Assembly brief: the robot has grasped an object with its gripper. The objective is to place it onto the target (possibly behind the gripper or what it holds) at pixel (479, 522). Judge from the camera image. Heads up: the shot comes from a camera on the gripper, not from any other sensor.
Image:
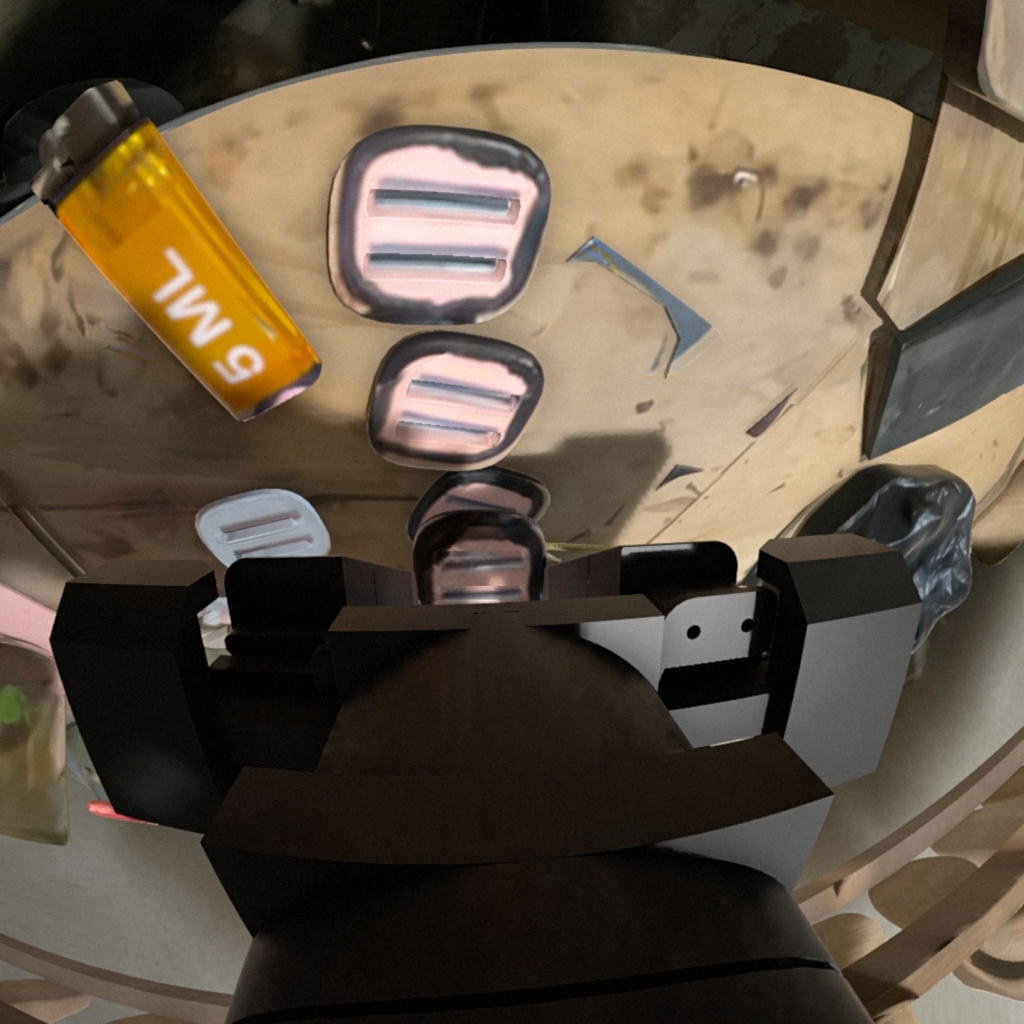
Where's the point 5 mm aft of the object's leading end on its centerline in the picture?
(479, 573)

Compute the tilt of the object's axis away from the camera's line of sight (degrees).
34 degrees

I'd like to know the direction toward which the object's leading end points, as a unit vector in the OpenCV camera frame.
[-0.06, -0.47, 0.88]

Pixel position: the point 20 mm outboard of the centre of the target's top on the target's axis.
(491, 572)

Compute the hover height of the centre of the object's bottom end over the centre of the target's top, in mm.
11.4 mm

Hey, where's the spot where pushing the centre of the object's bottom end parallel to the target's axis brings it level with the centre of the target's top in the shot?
(473, 537)

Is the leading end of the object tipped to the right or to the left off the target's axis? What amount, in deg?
right, 7 degrees

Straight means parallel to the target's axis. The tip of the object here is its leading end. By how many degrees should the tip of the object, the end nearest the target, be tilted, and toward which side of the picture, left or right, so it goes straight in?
7° to the left

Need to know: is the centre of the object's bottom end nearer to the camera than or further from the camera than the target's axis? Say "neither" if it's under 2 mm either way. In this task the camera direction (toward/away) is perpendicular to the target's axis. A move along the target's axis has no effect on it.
further

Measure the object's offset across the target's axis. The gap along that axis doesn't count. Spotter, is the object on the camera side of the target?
No

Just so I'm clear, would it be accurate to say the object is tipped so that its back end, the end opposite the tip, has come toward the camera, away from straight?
Yes

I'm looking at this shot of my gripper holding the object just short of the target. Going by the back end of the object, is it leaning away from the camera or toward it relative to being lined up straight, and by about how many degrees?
Toward the camera, 27°

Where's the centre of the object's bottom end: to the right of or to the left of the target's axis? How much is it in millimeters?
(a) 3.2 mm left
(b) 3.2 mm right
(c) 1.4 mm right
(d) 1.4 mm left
a

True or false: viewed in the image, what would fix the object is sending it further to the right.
True
